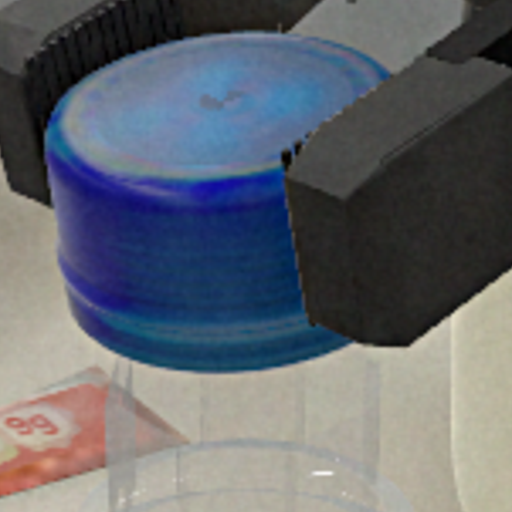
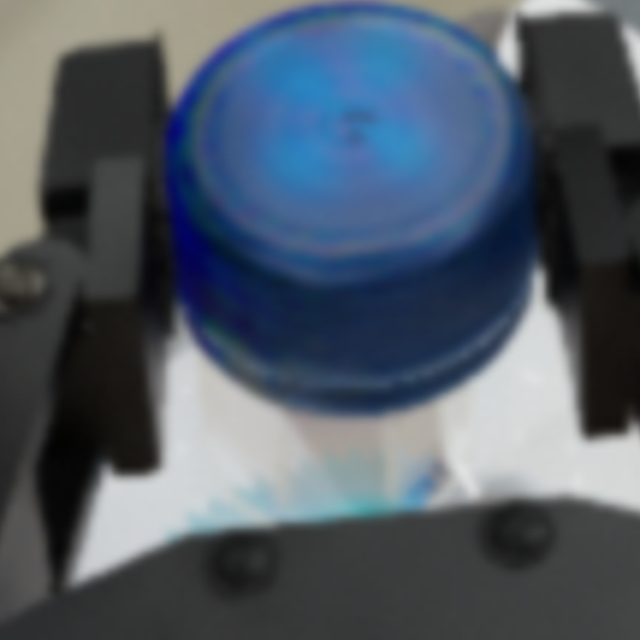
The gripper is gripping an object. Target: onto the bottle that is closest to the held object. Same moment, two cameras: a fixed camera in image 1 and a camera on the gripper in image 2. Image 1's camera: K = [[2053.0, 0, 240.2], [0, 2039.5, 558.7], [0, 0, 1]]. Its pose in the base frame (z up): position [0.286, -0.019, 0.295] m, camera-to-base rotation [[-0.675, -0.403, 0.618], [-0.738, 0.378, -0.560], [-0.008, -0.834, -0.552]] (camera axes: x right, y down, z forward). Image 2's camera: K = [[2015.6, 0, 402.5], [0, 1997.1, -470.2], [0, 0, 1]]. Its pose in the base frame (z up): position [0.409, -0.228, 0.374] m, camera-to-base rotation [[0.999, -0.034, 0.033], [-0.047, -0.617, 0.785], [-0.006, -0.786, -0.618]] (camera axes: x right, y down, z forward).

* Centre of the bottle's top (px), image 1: (244, 385)
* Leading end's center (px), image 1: (242, 278)
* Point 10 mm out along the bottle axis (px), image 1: (243, 285)
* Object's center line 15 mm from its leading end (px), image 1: (225, 126)
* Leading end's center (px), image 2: (355, 261)
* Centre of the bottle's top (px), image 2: (334, 302)
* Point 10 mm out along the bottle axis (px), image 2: (331, 240)
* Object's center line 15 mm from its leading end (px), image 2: (350, 142)
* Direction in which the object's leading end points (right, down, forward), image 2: [0.02, 0.86, 0.52]
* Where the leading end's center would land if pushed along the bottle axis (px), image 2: (358, 319)
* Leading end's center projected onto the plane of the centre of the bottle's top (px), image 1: (243, 371)

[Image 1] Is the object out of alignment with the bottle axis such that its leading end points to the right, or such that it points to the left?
Right

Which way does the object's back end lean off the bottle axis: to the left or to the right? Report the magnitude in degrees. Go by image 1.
Left, 5°

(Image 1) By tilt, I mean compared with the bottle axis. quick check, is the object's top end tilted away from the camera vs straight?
no

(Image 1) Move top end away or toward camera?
away

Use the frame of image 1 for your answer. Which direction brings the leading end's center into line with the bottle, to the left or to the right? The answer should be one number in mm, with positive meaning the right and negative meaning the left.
0.1

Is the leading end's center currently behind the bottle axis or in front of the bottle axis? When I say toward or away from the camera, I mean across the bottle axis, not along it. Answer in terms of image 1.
Behind

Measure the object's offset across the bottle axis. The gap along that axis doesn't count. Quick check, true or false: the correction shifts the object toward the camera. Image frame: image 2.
False

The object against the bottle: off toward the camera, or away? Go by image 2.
toward the camera
